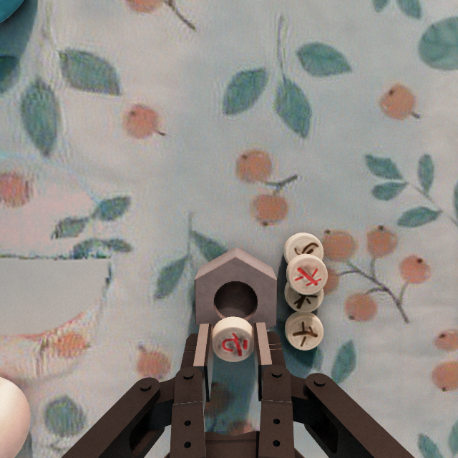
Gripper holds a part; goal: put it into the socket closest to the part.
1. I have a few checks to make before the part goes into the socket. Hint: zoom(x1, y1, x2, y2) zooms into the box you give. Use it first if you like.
zoom(180, 230, 340, 390)
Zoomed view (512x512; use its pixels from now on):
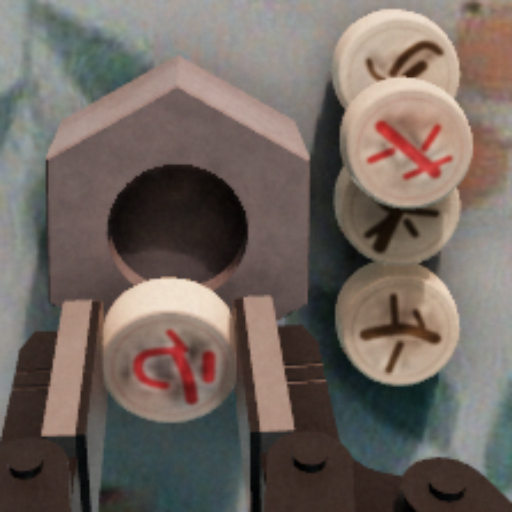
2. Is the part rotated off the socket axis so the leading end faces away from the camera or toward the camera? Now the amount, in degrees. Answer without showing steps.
Toward, 12 deg
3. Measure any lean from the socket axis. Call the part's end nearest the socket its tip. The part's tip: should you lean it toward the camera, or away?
away
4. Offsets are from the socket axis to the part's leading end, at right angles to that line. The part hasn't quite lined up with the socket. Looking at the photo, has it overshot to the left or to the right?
It has overshot to the left.
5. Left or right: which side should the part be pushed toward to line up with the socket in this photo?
right
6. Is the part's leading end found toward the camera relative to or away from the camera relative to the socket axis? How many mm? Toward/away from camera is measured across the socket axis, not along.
Away, 17 mm
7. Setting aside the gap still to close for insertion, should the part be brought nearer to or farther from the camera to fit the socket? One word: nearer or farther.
nearer
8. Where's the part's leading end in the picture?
(169, 333)
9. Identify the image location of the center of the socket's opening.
(177, 232)
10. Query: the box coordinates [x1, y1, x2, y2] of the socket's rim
[107, 164, 248, 299]
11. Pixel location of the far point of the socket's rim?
(176, 299)
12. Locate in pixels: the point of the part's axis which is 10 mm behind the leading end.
(169, 367)
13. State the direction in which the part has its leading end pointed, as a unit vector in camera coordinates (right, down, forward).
[0.01, -0.34, 0.94]
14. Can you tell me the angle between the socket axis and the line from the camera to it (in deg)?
19 deg
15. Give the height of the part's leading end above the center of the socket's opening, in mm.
5 mm
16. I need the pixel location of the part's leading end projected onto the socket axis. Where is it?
(177, 241)
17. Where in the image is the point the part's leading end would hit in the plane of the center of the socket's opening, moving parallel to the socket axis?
(169, 321)
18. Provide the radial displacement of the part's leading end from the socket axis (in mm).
17 mm
